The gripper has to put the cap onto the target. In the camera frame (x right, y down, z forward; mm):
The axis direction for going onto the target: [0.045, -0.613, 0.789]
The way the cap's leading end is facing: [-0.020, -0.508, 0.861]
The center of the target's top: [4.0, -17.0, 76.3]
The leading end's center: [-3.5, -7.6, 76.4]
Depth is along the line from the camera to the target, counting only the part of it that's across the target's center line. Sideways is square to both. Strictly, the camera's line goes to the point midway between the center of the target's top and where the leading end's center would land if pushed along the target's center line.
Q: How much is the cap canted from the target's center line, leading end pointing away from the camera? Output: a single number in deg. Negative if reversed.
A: 8
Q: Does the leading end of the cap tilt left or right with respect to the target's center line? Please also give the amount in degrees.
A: left, 3 deg
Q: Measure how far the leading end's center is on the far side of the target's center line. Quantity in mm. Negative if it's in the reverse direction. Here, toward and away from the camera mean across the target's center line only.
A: 8
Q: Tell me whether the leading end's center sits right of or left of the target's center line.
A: left
